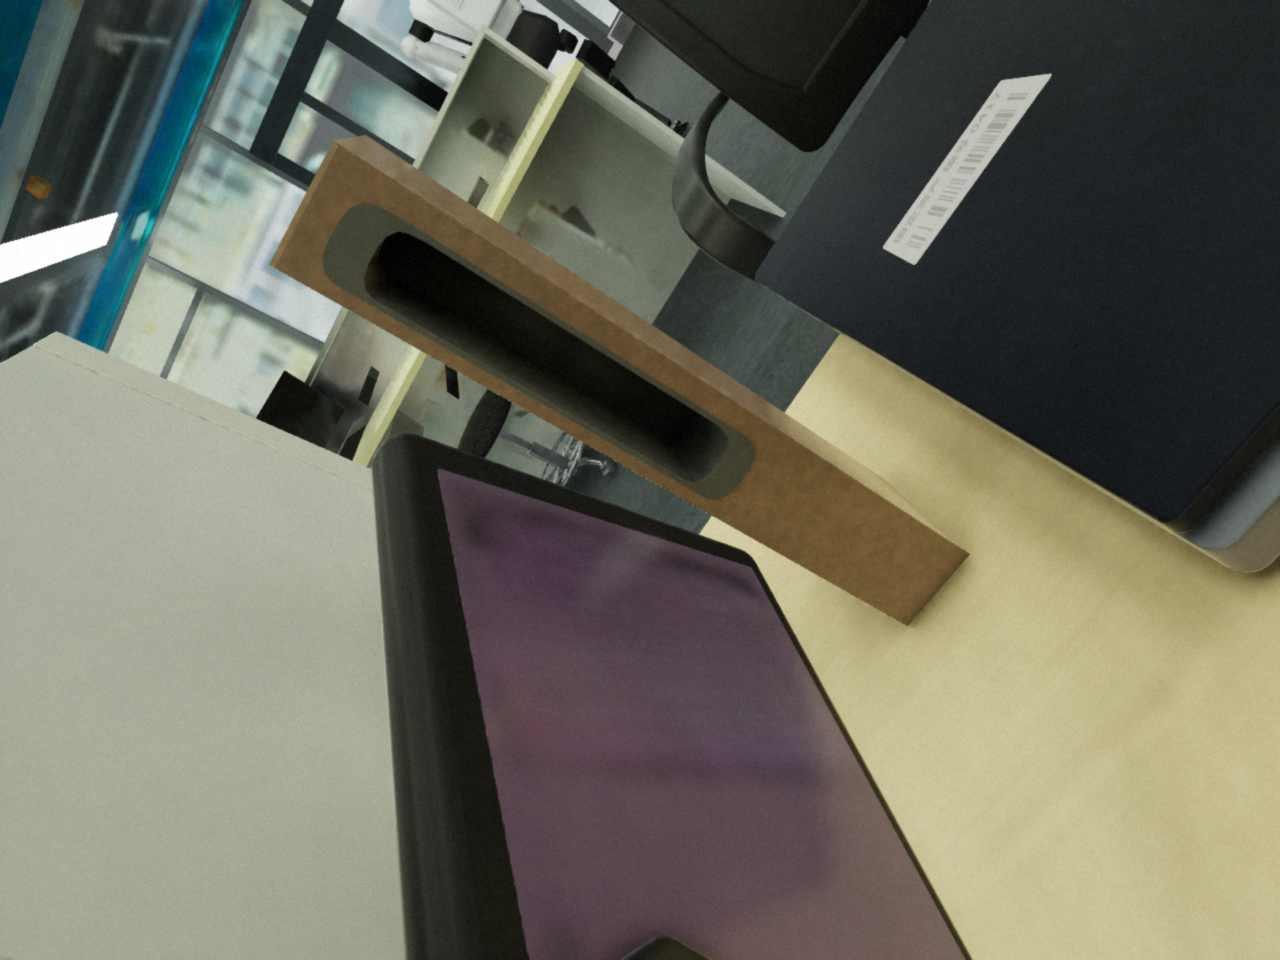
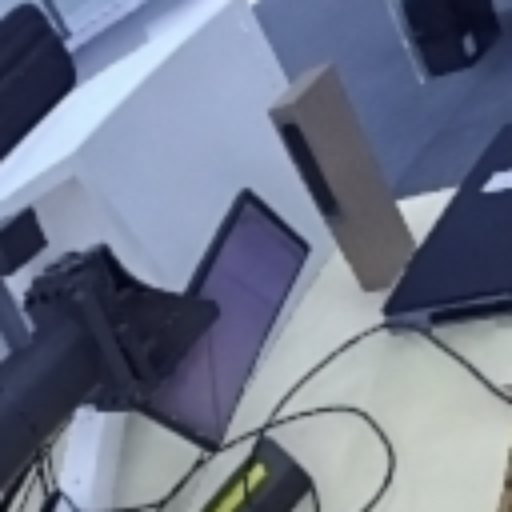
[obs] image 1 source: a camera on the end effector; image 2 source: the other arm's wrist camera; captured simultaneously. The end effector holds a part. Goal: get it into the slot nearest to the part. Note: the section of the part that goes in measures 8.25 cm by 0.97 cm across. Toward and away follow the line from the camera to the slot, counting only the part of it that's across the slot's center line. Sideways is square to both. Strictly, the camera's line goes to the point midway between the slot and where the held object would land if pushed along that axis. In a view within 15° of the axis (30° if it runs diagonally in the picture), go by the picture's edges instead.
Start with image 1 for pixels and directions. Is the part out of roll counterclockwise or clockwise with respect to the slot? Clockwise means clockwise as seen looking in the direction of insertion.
Counterclockwise
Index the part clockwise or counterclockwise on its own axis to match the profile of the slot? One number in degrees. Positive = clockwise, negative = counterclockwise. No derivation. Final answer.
2
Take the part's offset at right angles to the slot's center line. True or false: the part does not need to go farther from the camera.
True
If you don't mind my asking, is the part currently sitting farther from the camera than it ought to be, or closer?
farther
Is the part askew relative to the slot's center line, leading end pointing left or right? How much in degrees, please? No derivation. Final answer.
2° left
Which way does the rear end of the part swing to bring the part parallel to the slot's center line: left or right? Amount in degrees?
2° left
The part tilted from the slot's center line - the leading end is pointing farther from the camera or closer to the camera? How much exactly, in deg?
18° closer
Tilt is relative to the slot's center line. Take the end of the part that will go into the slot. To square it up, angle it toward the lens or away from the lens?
Away from the lens
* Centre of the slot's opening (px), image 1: (562, 369)
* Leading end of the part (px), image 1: (587, 509)
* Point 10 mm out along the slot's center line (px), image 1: (568, 383)
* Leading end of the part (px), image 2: (278, 217)
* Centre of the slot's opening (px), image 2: (311, 171)
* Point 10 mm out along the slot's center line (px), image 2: (304, 179)
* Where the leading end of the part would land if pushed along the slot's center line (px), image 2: (302, 185)
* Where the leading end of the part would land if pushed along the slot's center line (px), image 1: (566, 438)
